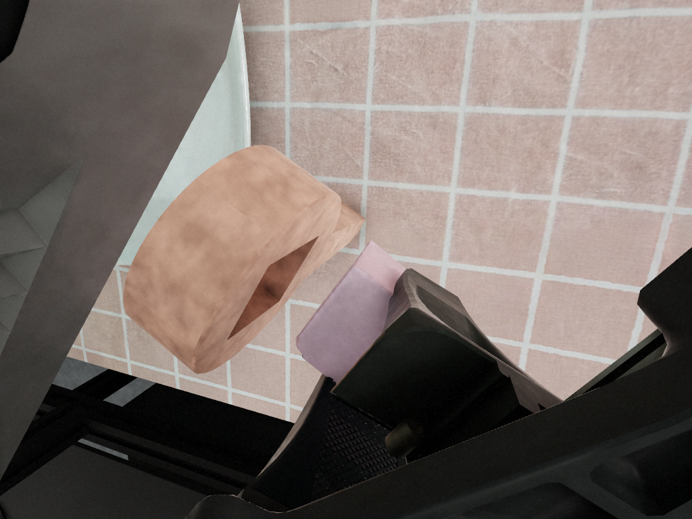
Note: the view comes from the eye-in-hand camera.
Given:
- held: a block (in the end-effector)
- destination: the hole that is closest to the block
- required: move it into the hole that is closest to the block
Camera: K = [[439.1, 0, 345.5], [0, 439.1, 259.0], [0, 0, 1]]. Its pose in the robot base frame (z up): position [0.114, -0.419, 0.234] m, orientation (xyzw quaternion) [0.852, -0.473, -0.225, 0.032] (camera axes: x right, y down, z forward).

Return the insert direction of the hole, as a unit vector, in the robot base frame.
[0.06, 1.00, 0.00]
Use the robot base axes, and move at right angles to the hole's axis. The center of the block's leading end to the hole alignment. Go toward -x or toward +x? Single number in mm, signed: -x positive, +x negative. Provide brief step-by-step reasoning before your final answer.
Move toward the bottom of the picture ≈ 11.4 mm, along [-0.85, 0.05, 0.52]
Move further from the camera ≈ 16.9 mm, along [-0.52, 0.03, -0.85]
x: 11.4 × -0.85 + 16.9 × -0.52 = -18.5 mm
Answer: 18.5
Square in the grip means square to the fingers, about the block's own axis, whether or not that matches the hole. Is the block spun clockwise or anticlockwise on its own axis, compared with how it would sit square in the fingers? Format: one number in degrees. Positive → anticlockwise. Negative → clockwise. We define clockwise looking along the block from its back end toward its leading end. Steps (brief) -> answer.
Across its leading end, its midline runs from [303, 327] to [364, 249]
Square in the fingers, that would run from [305, 324] to [363, 251]
So it's rolled about 9° clockwise
Answer: -9
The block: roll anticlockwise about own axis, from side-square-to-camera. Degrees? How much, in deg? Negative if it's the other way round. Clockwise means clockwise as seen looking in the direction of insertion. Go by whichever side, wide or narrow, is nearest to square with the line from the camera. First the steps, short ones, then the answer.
Across its leading end, its midline runs from [303, 327] to [364, 249]
Square to the camera, that would run from [300, 331] to [365, 248]
So it's rolled about 20° anticlockwise
Answer: 20
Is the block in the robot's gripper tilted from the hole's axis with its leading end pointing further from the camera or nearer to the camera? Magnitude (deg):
7° nearer
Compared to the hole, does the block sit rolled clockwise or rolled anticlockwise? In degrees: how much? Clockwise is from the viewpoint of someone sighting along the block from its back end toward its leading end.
10° clockwise
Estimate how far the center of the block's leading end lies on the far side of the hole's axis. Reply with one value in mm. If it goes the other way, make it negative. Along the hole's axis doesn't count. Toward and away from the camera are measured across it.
-16.9
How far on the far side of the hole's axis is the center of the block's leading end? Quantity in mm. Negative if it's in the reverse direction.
-16.9
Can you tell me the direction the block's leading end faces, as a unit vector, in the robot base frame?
[0.12, 0.99, 0.11]
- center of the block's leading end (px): [333, 289]
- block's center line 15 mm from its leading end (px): [368, 316]
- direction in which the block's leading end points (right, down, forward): [-0.79, -0.61, 0.01]
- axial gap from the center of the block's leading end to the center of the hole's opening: 20.2 mm
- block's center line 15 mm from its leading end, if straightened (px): [368, 317]
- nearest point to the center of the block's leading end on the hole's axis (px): [317, 318]
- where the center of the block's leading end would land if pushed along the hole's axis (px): [286, 253]
